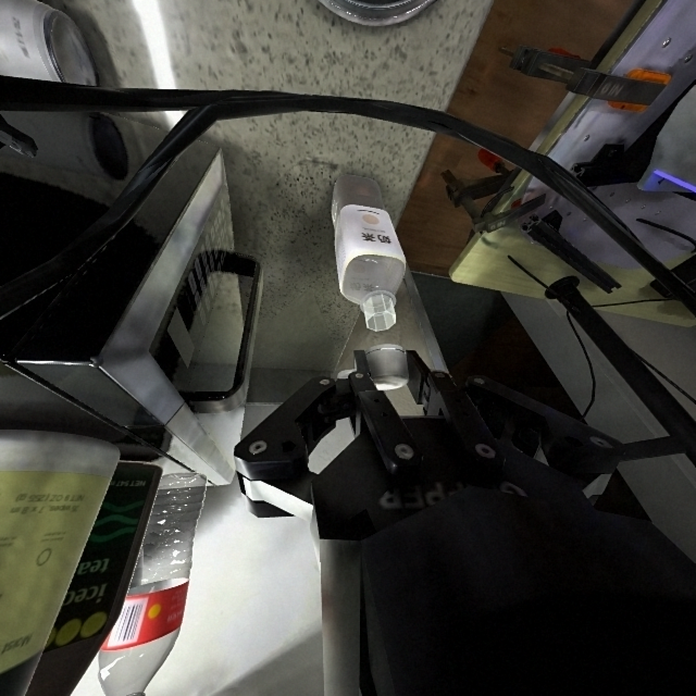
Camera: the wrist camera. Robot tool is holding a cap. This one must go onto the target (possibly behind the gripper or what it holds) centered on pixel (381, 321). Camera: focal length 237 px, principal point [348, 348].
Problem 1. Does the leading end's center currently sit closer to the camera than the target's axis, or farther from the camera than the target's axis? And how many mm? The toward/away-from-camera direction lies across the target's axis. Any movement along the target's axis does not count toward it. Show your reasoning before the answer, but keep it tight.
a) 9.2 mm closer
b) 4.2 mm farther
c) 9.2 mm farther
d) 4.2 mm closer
Leading end at [384, 353], target at [381, 321]
Gap along the axis ≈ 36.4 mm
Pushed straight on, it lands at [376, 315]
Its miss has a component of 7.2 px closer to the camera
Scale that way ≈ 0.78 px/mm
Offset = 7.2 / 0.78 = 9.2 mm
Answer: a
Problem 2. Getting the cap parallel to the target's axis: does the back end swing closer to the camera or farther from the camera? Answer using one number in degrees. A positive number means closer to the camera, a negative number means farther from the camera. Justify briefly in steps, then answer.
If it were straight, the cap would be seen about 59° from end-on
It's seen about 66° from end-on
Its back end leans 66 - 59 = 7° farther from the camera, so its leading end points closer to the camera
Answer: 7
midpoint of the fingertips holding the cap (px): [382, 362]
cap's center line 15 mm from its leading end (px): [385, 373]
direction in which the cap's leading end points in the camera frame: [-0.01, -0.90, 0.44]
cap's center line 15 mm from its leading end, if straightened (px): [387, 372]
